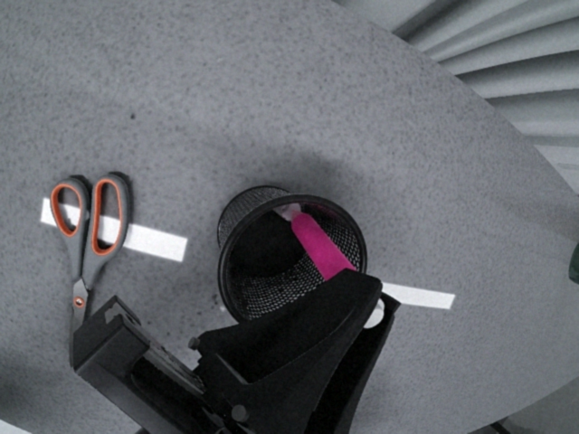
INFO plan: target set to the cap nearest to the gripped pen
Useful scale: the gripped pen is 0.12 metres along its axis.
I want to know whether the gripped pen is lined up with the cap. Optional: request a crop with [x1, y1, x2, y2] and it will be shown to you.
[250, 160, 350, 260]
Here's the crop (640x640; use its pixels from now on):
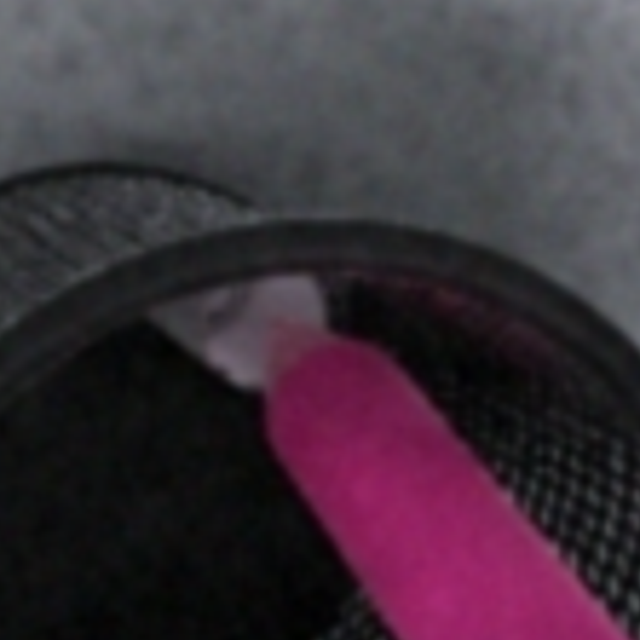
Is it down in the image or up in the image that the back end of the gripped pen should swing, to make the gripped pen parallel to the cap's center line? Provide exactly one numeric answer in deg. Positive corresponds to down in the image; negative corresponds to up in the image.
-11.9
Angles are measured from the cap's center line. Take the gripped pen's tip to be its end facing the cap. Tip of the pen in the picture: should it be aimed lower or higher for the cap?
lower
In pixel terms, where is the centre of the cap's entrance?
(266, 323)
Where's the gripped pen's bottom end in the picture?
(276, 327)
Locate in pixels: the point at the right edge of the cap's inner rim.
(324, 320)
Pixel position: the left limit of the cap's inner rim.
(207, 326)
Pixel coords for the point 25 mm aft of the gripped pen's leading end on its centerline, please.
(342, 416)
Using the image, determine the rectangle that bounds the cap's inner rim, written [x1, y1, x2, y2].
[208, 263, 324, 382]
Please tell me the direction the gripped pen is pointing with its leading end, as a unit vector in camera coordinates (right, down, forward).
[-0.27, -0.39, 0.88]
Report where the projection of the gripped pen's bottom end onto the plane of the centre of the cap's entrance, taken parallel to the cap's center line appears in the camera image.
(266, 321)
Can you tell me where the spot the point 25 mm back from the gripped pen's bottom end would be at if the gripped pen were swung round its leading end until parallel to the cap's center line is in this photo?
(344, 369)
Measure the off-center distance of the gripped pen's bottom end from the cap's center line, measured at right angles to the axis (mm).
0.2
